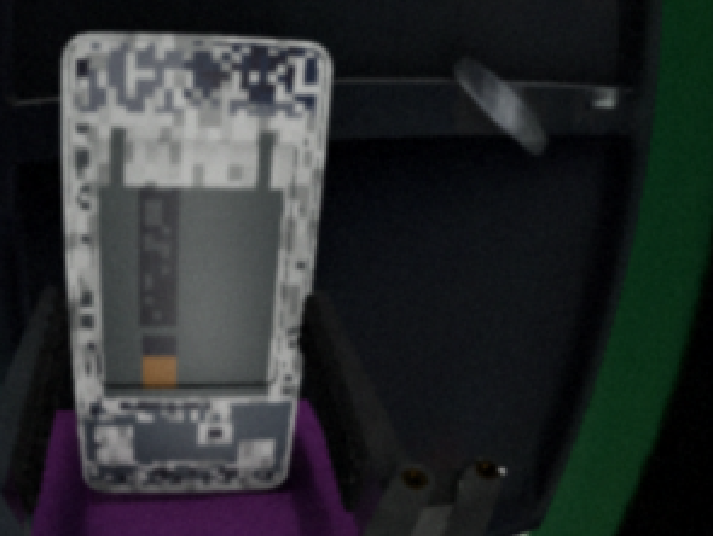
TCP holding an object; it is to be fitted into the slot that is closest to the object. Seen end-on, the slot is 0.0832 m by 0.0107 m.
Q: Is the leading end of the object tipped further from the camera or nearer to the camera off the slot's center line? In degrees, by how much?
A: 1° further

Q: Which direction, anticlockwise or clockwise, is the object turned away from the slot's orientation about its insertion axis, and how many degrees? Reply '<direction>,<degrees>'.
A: clockwise,3

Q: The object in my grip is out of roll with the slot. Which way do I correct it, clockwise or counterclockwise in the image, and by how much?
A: Counterclockwise, by 3°.
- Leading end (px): (185, 486)
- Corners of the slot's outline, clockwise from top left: (86, 486), (289, 474), (296, 490), (85, 504)
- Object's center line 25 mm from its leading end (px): (186, 438)
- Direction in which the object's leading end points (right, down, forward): [-0.05, 0.94, 0.34]
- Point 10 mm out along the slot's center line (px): (191, 472)
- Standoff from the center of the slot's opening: 2.0 mm
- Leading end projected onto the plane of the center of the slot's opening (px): (185, 490)
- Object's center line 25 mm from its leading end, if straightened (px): (185, 437)
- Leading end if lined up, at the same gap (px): (191, 487)
